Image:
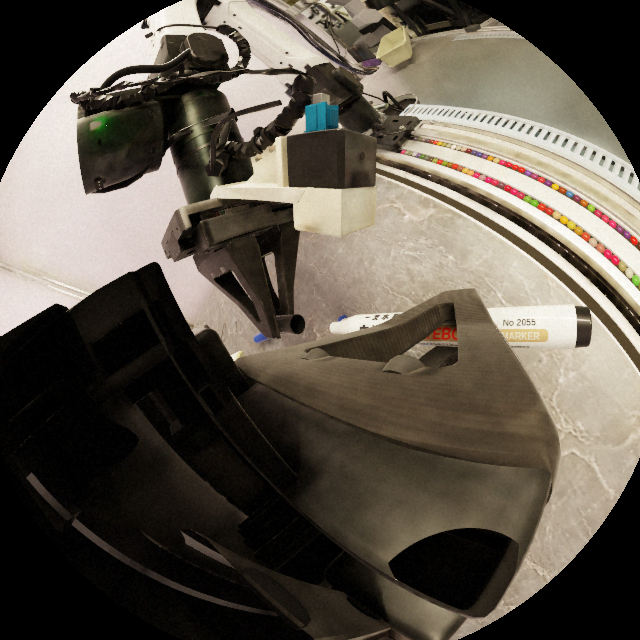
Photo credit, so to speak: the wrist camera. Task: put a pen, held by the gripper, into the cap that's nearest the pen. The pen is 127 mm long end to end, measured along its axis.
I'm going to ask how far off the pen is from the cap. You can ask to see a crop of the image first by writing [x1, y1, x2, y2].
[240, 270, 370, 400]
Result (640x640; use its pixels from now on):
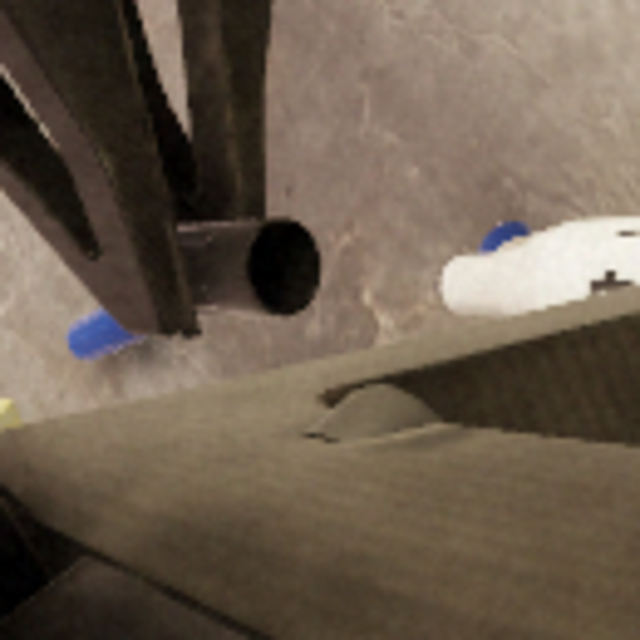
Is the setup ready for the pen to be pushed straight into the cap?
No. Swing the pen's rear end 7.4 deg away from the viewer, pivoting on its leading end. Shift the pen 2.5 mm toward the top of the picture and 2.9 mm away from the viewer. Then slide it straight in.
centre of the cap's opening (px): (284, 267)
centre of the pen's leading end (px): (436, 285)
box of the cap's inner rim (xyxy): [249, 224, 317, 311]
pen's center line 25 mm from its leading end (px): (588, 286)
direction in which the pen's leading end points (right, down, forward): [-0.60, 0.02, 0.80]
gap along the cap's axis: 32.3 mm
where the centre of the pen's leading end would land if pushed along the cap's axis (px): (268, 285)
